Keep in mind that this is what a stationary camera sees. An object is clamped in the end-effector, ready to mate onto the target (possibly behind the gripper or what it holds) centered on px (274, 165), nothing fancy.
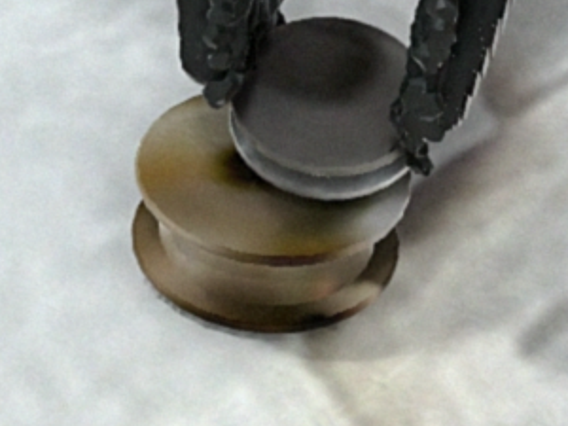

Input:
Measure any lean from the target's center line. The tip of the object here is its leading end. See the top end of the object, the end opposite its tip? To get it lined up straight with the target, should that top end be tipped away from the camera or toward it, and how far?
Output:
Away from the camera, 14 degrees.
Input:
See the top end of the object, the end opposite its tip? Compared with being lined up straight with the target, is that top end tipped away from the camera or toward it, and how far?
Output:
Toward the camera, 14 degrees.
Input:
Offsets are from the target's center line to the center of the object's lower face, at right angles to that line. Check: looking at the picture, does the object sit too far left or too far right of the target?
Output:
Too far right
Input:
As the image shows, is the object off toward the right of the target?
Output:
Yes
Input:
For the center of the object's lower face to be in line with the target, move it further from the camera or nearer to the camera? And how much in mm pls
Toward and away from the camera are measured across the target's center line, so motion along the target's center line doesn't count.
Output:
2 mm nearer
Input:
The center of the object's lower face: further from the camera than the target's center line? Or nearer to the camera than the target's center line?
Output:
Further
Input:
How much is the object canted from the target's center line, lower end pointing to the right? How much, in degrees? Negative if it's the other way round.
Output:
2
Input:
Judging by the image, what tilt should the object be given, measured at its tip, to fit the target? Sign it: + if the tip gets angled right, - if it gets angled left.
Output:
-2°
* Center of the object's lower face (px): [328, 121]
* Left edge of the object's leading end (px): [229, 111]
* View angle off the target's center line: 51°
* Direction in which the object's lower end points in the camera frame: [-0.08, 0.65, 0.76]
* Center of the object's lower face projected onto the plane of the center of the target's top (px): [324, 153]
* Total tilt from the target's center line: 14°
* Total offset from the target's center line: 5 mm
